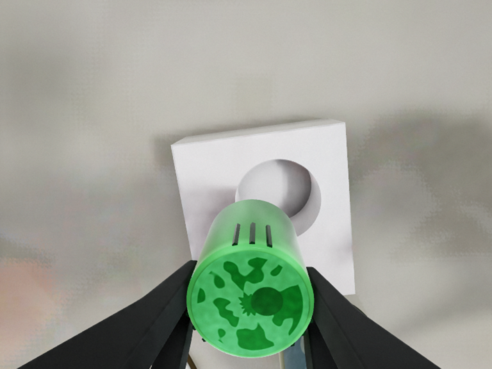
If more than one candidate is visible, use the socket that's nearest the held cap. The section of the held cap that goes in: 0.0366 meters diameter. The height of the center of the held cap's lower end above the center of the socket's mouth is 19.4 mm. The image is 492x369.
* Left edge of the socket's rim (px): (235, 205)
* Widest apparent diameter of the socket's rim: 86 px
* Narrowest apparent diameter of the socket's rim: 82 px
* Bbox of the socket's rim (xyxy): [235, 159, 321, 241]
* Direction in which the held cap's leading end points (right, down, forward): [0.03, -0.24, 0.97]
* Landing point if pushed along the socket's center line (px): (252, 224)
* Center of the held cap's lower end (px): (252, 241)
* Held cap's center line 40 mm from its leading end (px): (250, 295)
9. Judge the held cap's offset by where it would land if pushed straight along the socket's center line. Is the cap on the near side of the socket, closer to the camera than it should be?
No
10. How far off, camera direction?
9.9 mm too far from the camera.
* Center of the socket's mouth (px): (278, 201)
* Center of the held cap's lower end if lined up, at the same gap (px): (281, 215)
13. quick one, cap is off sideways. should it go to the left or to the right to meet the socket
to the right
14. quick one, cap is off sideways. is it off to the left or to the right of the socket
to the left
